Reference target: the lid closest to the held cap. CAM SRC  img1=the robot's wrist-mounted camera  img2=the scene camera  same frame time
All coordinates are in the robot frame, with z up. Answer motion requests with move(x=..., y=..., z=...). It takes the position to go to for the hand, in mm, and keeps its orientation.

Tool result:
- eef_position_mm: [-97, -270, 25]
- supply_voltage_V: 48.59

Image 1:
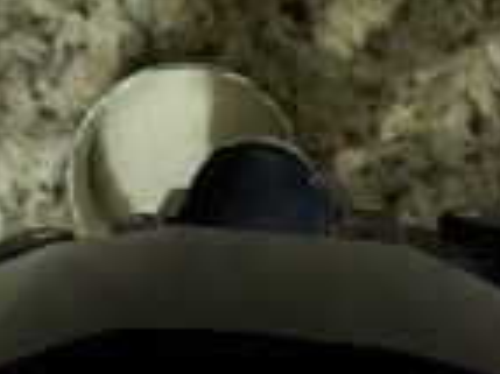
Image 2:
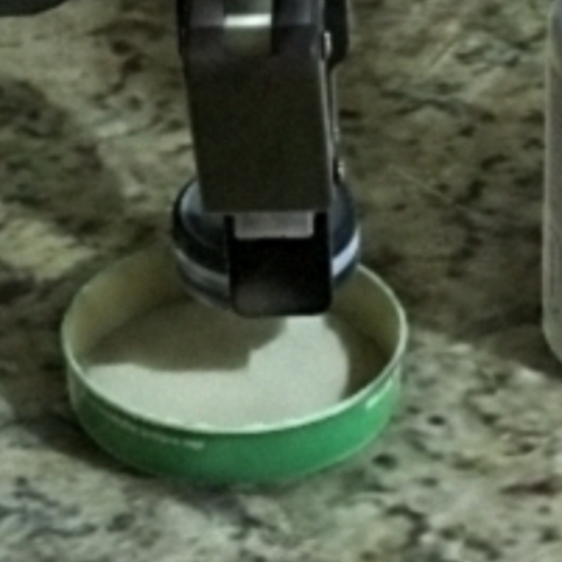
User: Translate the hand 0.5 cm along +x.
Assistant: move(x=-92, y=-270, z=25)
